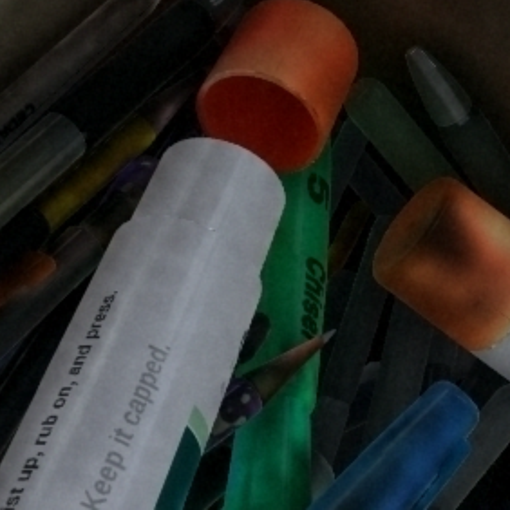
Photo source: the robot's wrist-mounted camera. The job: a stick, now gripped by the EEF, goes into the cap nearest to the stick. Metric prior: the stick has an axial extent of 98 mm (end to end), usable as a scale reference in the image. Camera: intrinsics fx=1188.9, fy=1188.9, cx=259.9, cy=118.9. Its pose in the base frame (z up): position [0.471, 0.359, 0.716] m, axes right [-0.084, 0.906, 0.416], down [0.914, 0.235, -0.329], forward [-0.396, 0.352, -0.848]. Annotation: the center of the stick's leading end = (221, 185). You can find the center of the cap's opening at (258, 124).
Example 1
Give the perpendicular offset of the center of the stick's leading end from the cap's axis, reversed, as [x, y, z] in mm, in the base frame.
[1.8, 1.3, -5.0]
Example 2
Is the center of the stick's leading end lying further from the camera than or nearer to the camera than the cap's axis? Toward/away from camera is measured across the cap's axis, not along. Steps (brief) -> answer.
Leading end at (221, 185), cap at (258, 124)
Gap along the axis ≈ 22.1 mm
Pushed straight in, it lands at (264, 105)
Its miss has a component of 19.3 px nearer to the camera
Scale that way ≈ 3.58 px/mm
Offset = 19.3 / 3.58 = 5.4 mm
So: nearer
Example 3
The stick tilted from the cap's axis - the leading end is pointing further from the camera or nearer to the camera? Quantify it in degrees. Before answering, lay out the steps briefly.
If it were straight, the stick would be seen about 51° from end-on
It's seen about 51° from end-on
Its tail end leans 51 - 51 = 0°
So: 0°
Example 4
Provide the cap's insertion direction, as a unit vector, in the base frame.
[-0.89, 0.40, -0.22]
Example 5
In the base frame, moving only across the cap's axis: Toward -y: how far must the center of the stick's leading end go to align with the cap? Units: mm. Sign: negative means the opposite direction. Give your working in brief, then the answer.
Move to the right ≈ 0.7 mm, along [0.35, 0.91, 0.21]
Move further from the camera ≈ 5.4 mm, along [0.29, 0.11, -0.95]
y: 0.7 × 0.91 + 5.4 × 0.11 = 1.2 mm
So: -1.2
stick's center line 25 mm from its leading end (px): (174, 296)
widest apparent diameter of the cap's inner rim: 125 px
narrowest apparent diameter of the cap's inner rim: 84 px
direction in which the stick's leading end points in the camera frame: [0.29, -0.68, 0.67]
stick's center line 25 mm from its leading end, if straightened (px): (165, 290)
